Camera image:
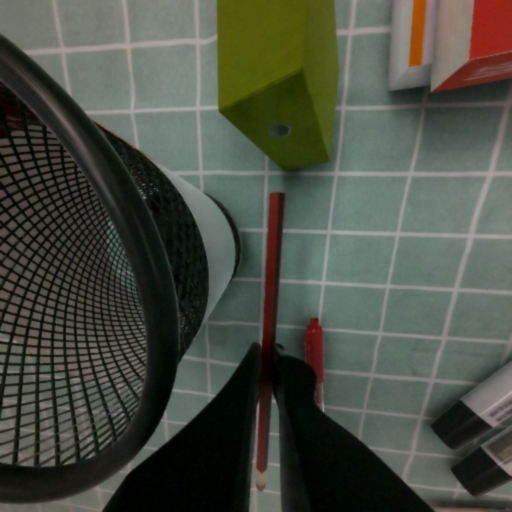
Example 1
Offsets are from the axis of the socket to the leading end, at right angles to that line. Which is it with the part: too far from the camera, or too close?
Too far from the camera, 1.6 mm.
